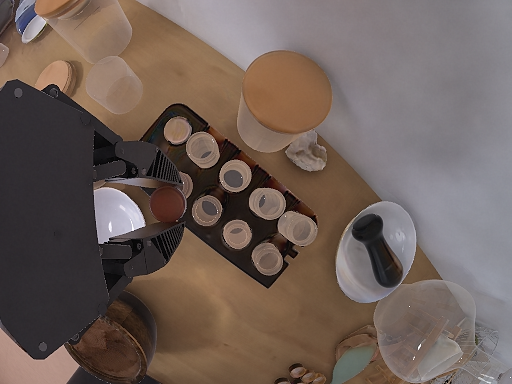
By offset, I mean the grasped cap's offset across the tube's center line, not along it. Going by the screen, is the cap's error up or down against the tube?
The error is down on the screen.
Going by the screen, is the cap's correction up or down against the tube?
The correction is up on the screen.
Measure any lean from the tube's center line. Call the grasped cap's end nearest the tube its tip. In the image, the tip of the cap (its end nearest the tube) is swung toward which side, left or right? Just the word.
left
